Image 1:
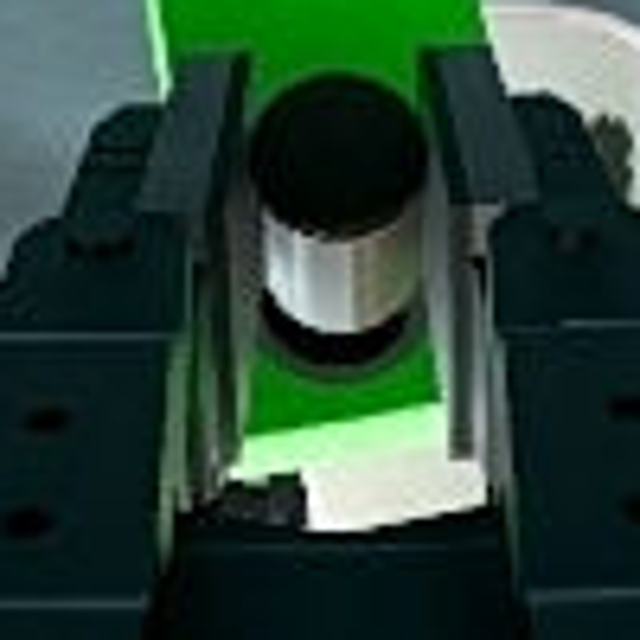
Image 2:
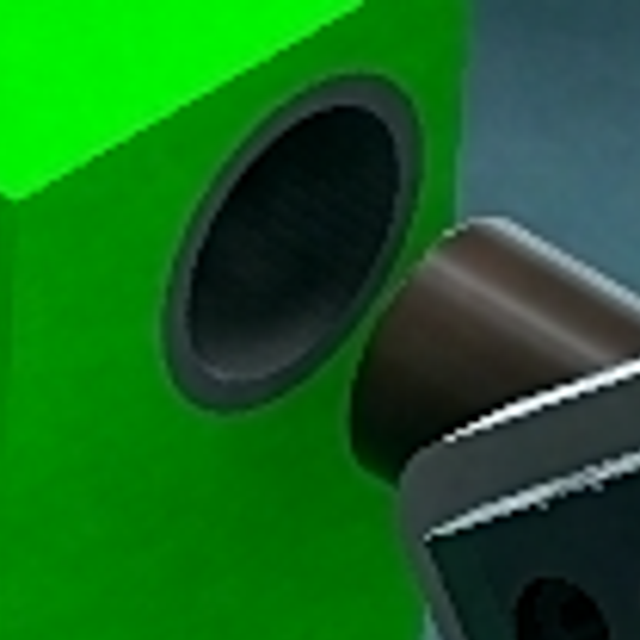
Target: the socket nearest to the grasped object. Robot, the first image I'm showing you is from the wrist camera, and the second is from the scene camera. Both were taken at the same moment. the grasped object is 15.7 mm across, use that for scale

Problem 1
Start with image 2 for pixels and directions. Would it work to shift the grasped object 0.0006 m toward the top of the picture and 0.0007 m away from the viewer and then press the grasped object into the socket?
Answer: No. That move goes the wrong way. Tilt the grasped object's tail end 2 degrees toward the bottom of the picture and 4 degrees toward the viewer, pivoting on its leading end. Shift the grasped object 0.0006 m toward the top of the picture and 0.0007 m toward the viewer. Then guide it straight in.
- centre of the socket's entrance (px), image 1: (336, 290)
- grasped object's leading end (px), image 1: (341, 257)
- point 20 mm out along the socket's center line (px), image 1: (351, 241)
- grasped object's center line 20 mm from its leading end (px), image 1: (339, 200)
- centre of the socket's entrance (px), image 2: (293, 243)
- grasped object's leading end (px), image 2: (436, 346)
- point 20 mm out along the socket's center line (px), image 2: (559, 411)
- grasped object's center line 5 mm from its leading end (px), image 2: (507, 386)
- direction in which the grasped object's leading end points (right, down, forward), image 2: [-0.79, -0.47, 0.40]
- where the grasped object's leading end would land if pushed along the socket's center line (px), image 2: (293, 256)
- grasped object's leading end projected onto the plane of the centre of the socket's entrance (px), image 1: (334, 282)
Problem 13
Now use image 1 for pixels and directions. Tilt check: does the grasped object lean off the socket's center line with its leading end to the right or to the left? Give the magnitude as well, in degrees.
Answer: 4 degrees right
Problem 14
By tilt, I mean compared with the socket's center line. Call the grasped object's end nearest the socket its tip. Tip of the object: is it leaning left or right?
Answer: Right.
